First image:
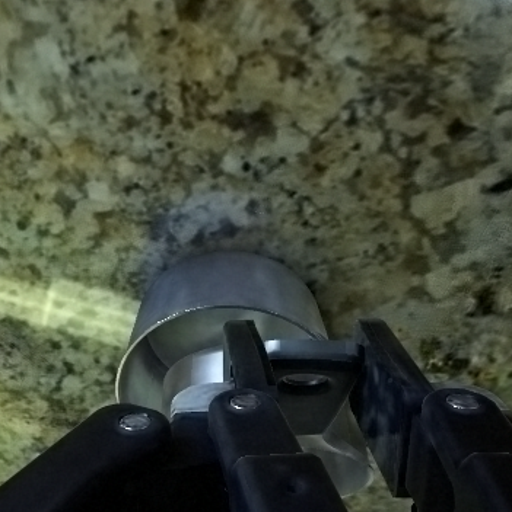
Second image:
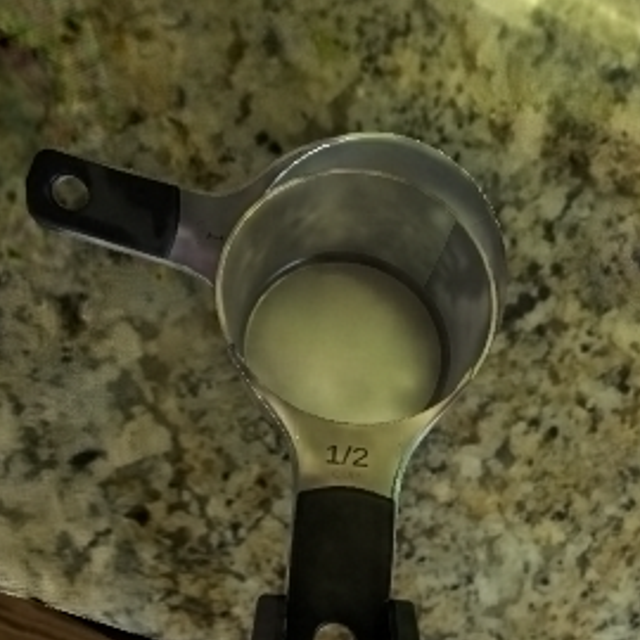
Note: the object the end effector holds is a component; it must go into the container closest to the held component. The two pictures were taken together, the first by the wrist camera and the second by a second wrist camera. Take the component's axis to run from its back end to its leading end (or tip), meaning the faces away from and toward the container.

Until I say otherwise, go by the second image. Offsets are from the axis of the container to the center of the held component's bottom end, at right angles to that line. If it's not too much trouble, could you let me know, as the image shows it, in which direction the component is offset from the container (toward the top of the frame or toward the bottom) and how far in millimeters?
Toward the bottom of the frame, 20.5 mm

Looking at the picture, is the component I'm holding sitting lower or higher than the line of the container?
lower

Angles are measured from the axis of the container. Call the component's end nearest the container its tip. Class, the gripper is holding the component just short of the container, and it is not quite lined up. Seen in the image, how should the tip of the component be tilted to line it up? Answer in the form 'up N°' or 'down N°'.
up 25°

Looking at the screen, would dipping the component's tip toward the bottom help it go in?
No

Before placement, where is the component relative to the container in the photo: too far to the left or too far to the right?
It's too far to the left.

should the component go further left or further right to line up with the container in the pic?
further right
